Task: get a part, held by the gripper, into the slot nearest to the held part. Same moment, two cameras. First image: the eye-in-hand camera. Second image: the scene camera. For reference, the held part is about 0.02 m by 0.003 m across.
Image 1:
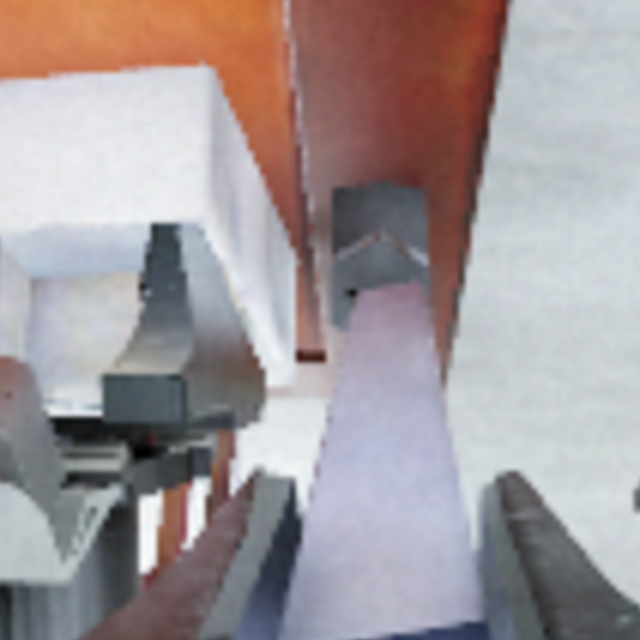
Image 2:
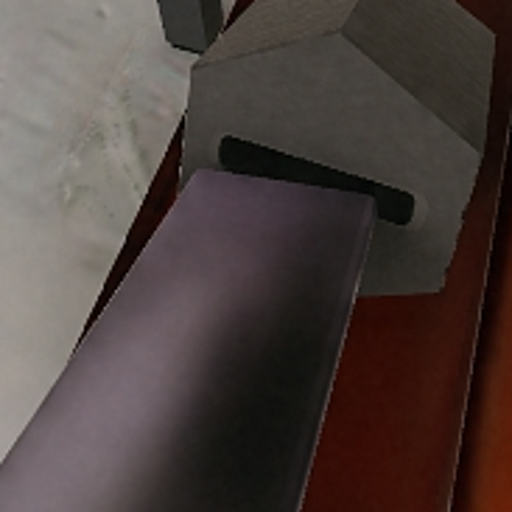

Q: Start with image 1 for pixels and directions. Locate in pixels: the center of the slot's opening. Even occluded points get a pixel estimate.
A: (380, 296)
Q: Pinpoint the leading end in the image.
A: (389, 291)
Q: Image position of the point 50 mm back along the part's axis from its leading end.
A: (388, 311)
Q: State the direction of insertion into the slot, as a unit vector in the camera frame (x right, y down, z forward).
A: [0.02, -0.23, 0.97]
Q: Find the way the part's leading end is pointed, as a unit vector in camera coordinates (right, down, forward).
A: [0.04, -0.21, 0.98]
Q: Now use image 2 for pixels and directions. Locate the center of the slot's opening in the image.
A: (311, 178)
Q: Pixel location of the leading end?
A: (281, 192)
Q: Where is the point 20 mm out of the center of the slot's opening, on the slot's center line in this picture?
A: (252, 304)
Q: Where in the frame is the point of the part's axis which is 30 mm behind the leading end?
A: (173, 424)
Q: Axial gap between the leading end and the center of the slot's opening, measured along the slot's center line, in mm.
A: 1 mm
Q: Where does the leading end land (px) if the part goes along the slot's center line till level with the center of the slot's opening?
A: (285, 185)
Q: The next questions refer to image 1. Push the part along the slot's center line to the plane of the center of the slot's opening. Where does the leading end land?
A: (389, 290)
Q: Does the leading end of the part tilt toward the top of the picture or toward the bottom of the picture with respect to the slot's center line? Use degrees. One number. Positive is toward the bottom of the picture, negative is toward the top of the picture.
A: 1
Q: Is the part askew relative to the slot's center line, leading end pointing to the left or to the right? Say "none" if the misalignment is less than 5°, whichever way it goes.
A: none
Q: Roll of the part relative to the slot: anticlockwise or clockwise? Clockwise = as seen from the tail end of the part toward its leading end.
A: Anticlockwise
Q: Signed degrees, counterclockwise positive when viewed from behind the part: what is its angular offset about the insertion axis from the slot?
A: +11
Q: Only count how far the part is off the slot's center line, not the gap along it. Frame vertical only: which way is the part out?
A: Toward the top
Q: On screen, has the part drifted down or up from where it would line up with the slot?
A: Up
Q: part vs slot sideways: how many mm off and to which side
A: 3 mm, right
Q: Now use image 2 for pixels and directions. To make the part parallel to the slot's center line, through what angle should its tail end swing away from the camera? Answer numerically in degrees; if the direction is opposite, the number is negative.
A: -1
